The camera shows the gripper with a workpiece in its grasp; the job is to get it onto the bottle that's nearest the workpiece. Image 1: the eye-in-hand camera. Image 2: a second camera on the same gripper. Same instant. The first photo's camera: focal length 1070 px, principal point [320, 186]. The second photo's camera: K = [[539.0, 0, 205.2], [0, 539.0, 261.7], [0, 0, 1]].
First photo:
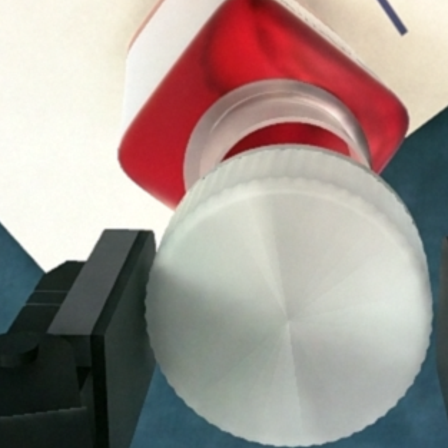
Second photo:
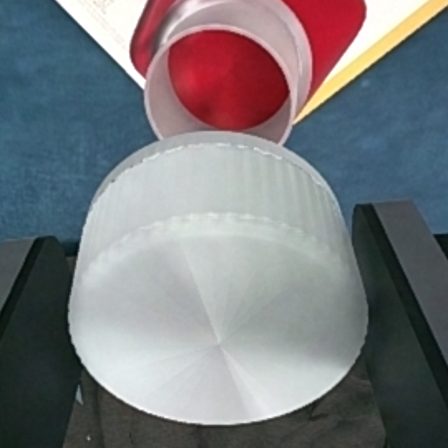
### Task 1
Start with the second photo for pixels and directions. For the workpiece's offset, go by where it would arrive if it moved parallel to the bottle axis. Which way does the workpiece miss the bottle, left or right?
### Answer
right
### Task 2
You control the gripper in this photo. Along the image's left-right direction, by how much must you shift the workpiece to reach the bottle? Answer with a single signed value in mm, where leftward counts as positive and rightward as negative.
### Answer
+7.1 mm
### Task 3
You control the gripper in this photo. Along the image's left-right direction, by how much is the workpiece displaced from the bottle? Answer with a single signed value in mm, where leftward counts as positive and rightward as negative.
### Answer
-7.1 mm
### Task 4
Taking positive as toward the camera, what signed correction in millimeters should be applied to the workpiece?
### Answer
+1.9 mm
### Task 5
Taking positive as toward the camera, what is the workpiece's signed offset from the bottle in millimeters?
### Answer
-1.9 mm
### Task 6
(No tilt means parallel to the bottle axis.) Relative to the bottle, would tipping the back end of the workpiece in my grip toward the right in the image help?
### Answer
No
